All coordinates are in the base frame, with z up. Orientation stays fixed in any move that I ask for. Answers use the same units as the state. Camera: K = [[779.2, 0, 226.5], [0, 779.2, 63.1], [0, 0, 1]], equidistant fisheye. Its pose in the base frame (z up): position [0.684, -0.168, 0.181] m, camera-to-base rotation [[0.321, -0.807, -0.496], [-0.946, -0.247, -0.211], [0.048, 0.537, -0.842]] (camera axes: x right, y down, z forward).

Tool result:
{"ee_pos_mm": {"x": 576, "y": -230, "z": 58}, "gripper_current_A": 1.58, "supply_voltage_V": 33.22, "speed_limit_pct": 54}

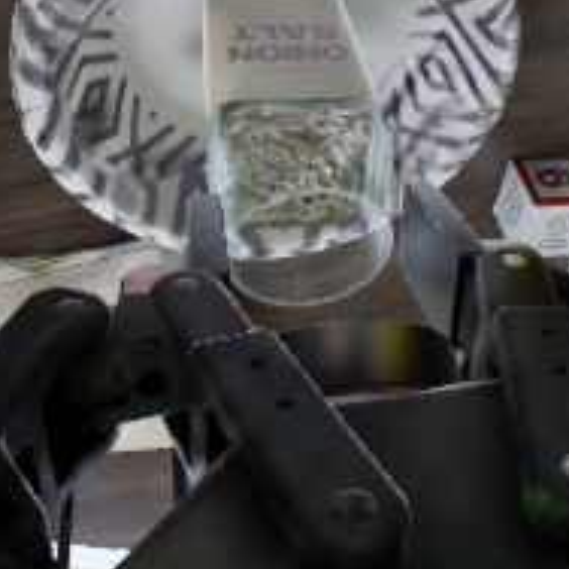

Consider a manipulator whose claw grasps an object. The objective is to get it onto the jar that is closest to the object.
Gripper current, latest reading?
1.58 A

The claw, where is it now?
{"x": 576, "y": -230, "z": 58}

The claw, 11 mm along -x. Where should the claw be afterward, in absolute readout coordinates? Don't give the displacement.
{"x": 565, "y": -230, "z": 58}
